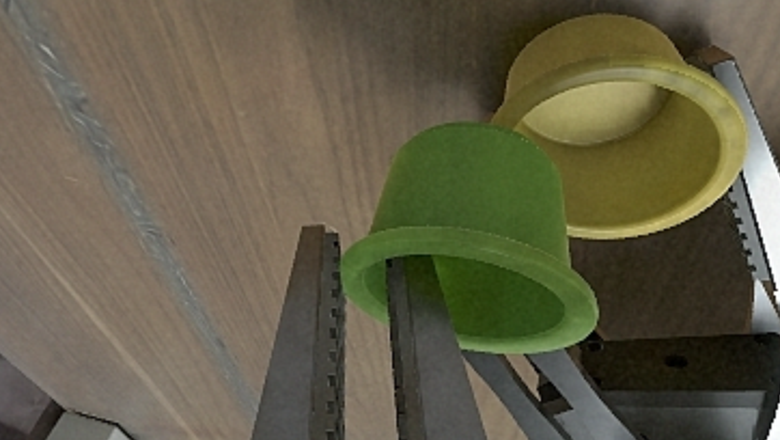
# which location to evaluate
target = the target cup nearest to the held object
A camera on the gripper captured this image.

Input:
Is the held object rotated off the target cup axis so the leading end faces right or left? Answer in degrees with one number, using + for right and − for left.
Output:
+3
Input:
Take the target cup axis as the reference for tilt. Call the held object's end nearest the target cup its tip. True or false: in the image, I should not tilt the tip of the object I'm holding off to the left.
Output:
False
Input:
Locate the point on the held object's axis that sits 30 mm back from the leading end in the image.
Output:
(460, 286)
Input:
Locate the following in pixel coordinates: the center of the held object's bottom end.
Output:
(473, 171)
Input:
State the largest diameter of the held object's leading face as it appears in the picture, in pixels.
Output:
155 px
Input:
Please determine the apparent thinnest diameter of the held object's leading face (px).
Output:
91 px
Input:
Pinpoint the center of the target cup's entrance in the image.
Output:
(604, 165)
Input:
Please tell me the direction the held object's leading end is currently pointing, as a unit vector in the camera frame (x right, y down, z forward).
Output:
[0.24, -0.76, 0.60]
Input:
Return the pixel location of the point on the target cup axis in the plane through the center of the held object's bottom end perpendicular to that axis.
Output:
(607, 178)
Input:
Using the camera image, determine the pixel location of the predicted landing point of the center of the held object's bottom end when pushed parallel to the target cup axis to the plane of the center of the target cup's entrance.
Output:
(474, 159)
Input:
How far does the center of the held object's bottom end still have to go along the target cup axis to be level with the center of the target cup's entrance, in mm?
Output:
4.6 mm
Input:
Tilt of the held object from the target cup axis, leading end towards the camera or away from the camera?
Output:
Towards
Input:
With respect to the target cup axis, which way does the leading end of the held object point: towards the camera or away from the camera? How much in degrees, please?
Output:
Towards, 9 degrees
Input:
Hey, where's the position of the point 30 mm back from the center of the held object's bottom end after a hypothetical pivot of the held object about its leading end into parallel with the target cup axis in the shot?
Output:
(463, 274)
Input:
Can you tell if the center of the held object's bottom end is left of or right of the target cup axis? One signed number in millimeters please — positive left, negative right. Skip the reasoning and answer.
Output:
+29.2
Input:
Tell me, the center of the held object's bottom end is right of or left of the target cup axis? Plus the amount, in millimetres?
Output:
Left, 29.2 mm
